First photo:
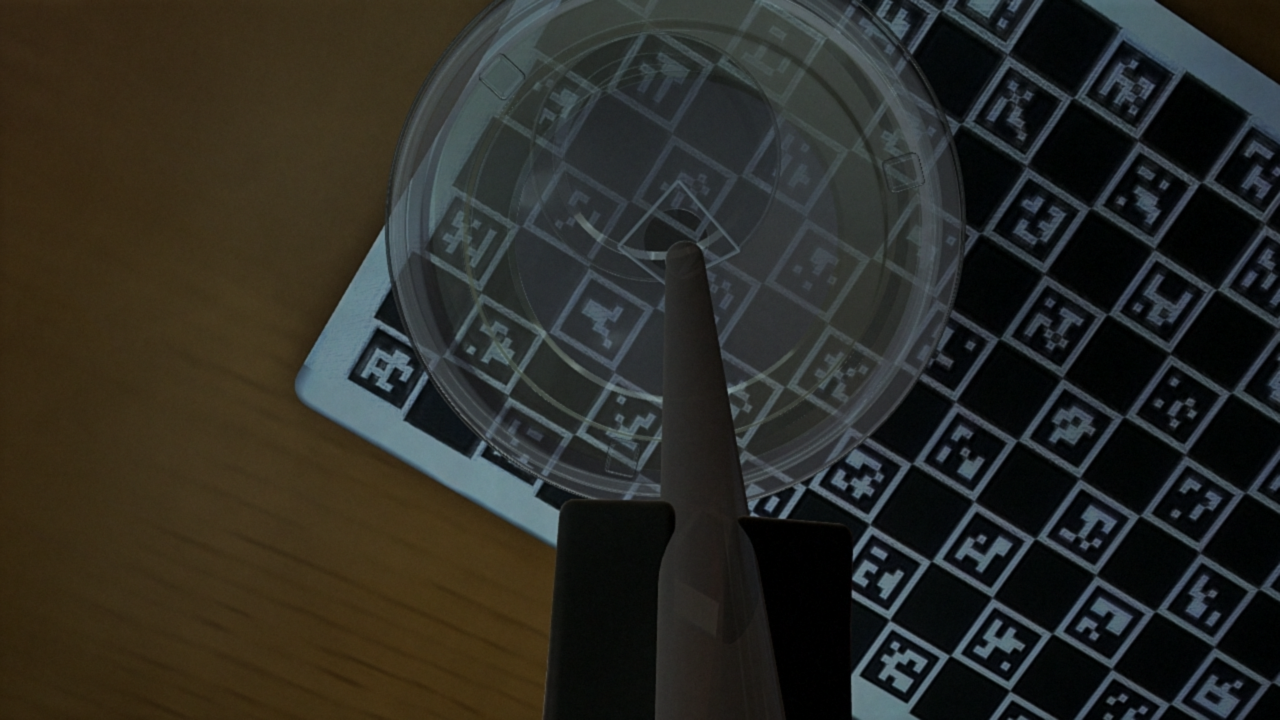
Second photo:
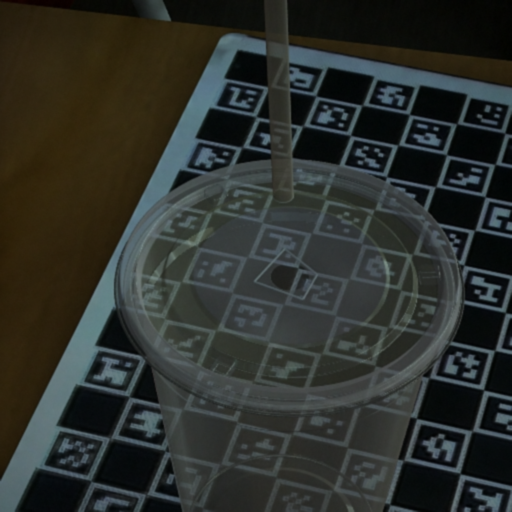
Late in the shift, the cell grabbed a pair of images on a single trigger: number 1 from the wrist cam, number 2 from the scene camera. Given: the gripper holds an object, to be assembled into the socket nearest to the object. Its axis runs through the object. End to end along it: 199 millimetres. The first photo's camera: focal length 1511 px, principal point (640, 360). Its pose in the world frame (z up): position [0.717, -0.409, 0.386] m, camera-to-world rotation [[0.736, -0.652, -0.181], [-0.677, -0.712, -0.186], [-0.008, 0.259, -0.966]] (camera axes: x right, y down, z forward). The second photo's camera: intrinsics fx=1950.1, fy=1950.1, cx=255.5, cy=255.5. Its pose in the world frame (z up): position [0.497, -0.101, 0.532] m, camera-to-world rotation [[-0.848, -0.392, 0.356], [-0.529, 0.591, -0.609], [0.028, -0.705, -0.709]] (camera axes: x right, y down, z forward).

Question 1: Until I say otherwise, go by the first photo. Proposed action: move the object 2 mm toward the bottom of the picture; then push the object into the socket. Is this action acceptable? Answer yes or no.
No. Swing the object's tail end 4° toward the bottom of the picture, pivoting on its leading end. Then make that move, and guide it straight in.
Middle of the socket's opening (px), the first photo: (682, 235)
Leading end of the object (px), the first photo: (684, 260)
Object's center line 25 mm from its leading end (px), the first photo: (686, 282)
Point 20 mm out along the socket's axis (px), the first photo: (684, 257)
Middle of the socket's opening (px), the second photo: (285, 273)
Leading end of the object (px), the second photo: (283, 195)
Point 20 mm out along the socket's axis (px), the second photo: (288, 223)
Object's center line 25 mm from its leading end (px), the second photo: (280, 130)
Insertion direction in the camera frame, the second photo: [-0.03, 0.70, 0.71]
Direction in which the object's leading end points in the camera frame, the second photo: [0.04, 0.68, 0.73]
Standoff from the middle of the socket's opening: 32 mm
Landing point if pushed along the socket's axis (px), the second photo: (279, 274)
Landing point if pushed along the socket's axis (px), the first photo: (681, 224)
